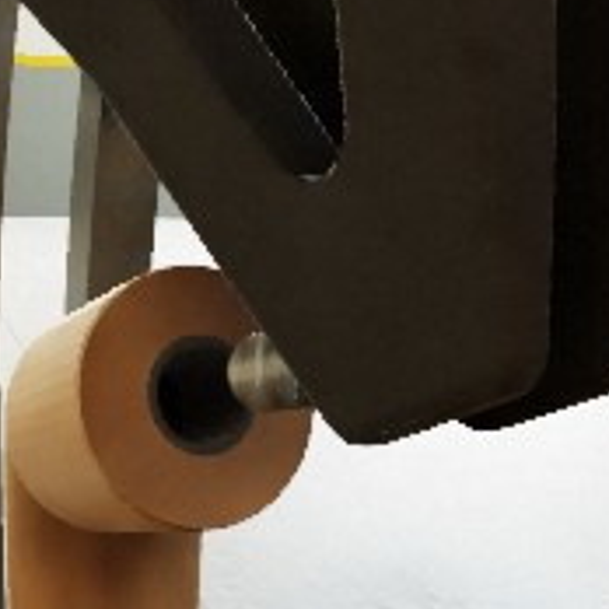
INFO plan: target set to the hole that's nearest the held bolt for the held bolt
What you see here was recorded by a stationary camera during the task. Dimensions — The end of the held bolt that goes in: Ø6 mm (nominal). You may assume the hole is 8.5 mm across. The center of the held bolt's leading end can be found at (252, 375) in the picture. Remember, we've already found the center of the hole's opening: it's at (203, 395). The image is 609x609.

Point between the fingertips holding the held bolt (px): (500, 414)
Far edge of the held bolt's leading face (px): (281, 366)
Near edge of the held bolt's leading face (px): (221, 383)
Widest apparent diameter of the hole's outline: 102 px
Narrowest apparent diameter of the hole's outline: 90 px
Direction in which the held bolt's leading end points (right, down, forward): [-0.73, 0.05, 0.68]

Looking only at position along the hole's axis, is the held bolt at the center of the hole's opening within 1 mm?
No
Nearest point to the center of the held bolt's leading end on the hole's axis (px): (255, 381)
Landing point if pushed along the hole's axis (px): (200, 389)

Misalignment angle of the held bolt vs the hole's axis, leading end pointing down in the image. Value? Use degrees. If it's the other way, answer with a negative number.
-4

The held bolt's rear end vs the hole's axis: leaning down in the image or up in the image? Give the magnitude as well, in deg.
Down, 4 degrees
